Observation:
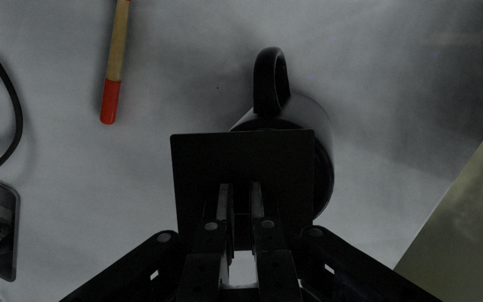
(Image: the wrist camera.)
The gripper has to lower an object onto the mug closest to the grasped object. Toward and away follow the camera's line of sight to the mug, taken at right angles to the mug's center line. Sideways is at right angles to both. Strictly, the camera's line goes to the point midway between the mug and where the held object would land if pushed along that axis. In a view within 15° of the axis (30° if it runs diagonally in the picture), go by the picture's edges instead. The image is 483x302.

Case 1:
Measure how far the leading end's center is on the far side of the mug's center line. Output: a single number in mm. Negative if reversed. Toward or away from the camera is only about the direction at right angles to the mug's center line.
-1

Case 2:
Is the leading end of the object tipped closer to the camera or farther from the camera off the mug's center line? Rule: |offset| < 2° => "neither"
farther

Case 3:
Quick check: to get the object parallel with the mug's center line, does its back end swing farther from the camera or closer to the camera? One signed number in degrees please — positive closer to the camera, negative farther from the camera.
-12

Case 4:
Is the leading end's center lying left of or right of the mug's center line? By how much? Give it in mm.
left, 9 mm

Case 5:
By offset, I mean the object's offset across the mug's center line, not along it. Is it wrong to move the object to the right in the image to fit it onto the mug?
No

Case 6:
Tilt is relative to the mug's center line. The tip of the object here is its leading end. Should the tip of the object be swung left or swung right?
It should be swung right.

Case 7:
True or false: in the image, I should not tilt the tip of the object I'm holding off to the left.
True

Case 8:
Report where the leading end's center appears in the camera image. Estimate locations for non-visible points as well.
(244, 197)

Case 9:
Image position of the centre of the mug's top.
(269, 179)

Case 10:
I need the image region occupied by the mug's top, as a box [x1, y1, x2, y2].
[212, 122, 331, 231]

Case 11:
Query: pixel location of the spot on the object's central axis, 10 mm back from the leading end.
(244, 204)

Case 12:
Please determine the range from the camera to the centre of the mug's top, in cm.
22.3 cm

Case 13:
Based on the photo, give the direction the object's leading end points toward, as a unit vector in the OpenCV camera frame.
[-0.02, -0.25, 0.97]

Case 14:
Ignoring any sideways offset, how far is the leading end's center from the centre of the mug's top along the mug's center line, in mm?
36 mm

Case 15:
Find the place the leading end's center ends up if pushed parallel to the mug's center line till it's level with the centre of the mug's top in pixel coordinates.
(257, 173)

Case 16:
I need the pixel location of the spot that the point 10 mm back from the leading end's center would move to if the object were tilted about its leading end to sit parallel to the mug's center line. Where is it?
(239, 206)
